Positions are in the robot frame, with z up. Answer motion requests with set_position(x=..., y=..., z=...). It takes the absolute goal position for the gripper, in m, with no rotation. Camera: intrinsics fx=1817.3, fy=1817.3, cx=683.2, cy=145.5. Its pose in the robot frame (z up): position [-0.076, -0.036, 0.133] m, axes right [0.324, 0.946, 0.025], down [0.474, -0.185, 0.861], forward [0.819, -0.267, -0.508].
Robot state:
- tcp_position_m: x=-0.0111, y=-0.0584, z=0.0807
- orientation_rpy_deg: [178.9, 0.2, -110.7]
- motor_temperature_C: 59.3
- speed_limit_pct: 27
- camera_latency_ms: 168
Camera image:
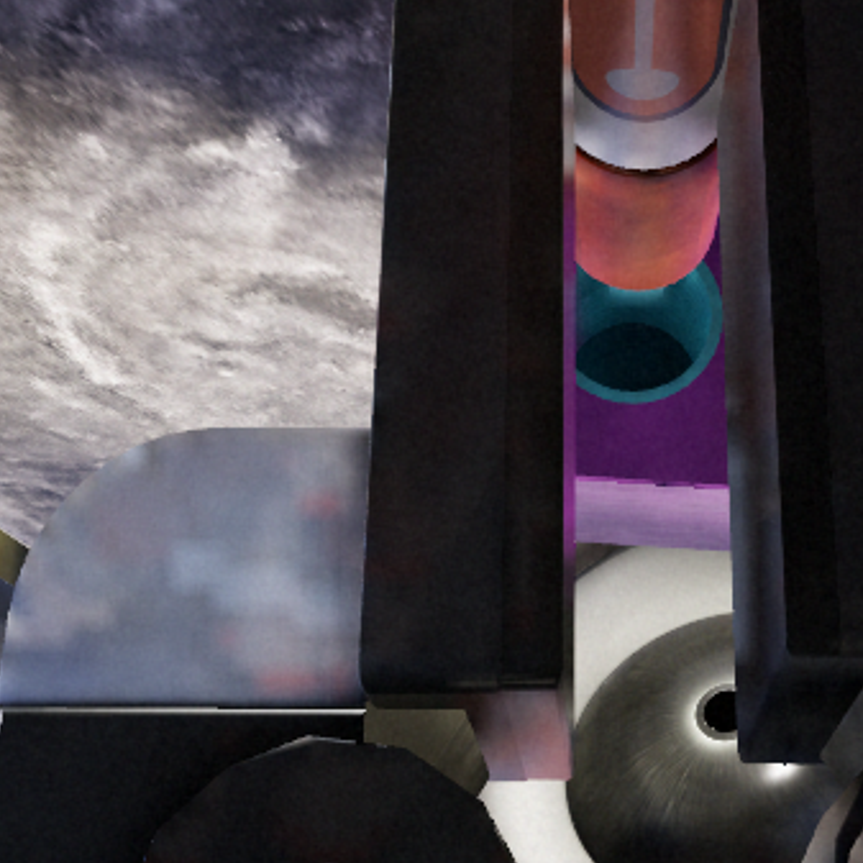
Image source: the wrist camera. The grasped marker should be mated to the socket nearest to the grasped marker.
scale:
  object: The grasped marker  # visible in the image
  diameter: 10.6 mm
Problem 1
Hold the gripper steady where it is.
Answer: set_position(x=-0.0111, y=-0.0584, z=0.0807)
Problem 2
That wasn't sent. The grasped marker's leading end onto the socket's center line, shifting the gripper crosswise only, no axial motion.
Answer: set_position(x=-0.0108, y=-0.0588, z=0.0827)
